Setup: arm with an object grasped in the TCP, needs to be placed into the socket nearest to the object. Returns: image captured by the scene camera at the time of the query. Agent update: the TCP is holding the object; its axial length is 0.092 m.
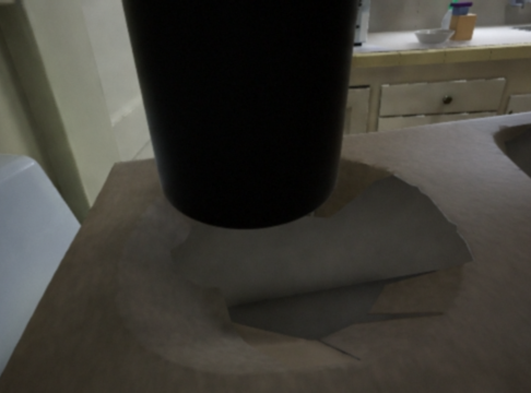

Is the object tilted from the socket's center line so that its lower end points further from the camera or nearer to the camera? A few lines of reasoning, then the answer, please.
If it were straight, the object would be seen about 65° from end-on
It's seen about 56° from end-on
Its top leans 65 - 56 = 9° nearer to the camera, so its lower end points further from the camera
=> further
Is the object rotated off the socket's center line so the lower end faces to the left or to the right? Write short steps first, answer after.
Lower end at (249, 173)
30 mm back along its center line: (243, 37)
If it were straight, that would be at (235, 33)
The difference has a component of 7.8 px to the right
At about 5.29 px/mm, that's 7.8 / 5.29 = 1.5 mm
Its top leans asin(1.5 / 30) = 3° that way, so its lower end points to the left
=> left
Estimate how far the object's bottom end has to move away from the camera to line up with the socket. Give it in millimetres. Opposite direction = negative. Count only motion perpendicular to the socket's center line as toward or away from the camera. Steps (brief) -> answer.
Lower end at (249, 173), socket at (282, 222)
Gap along the axis ≈ 13.1 mm
Pushed straight in, it lands at (253, 220)
Its miss has a component of 4.0 px further from the camera
Scale that way ≈ 2.17 px/mm
Offset = 4.0 / 2.17 = 1.8 mm
=> -1.8
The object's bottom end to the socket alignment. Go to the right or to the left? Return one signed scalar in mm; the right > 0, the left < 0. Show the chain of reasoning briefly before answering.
Lower end at (249, 173), socket at (282, 222)
Gap along the axis ≈ 13.1 mm
Pushed straight in, it lands at (253, 220)
Its miss has a component of 28.4 px to the left
Scale that way ≈ 3.99 px/mm
Offset = 28.4 / 3.99 = 7.1 mm
=> 7.1
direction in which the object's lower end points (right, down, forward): [0.03, 0.79, 0.61]
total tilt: 9°
